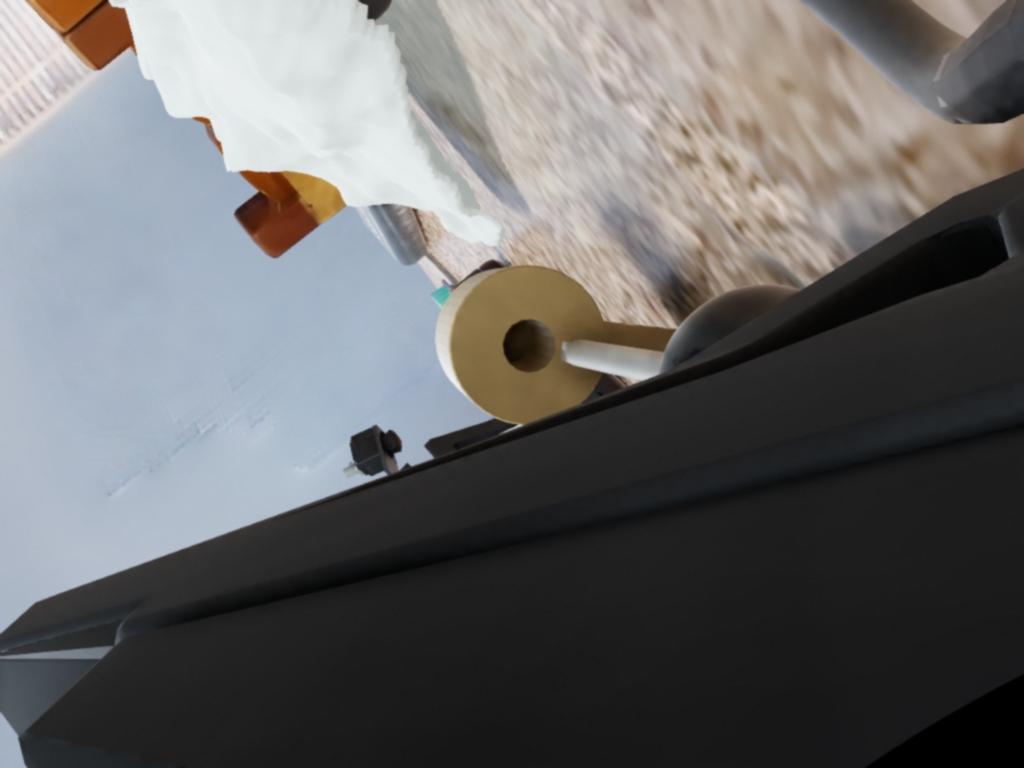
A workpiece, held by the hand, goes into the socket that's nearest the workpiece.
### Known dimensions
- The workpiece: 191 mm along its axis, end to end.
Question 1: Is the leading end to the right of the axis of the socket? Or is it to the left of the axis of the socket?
right
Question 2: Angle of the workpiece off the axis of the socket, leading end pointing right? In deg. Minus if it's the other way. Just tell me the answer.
-6.2
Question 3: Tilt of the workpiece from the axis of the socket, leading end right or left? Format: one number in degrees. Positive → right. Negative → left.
-6.2
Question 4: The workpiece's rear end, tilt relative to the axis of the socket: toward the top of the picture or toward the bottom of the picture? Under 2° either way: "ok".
ok
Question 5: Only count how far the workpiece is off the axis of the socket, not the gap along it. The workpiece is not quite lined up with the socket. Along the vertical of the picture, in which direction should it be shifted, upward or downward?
Upward
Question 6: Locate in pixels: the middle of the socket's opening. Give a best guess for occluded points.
(529, 345)
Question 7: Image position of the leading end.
(564, 350)
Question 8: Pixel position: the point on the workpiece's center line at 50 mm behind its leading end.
(655, 366)
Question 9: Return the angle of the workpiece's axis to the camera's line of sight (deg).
16.6°
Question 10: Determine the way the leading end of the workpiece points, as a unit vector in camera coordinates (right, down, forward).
[-0.24, -0.08, 0.97]
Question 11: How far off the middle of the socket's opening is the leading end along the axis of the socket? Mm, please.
Can't tell exactly when looking along the axis: about 0 to 10 mm. A side view would settle it.
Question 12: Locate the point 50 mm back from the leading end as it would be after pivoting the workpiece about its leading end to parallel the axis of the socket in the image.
(621, 367)
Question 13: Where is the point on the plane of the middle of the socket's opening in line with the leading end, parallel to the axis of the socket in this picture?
(562, 349)
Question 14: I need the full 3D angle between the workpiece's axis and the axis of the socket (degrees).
6.2°
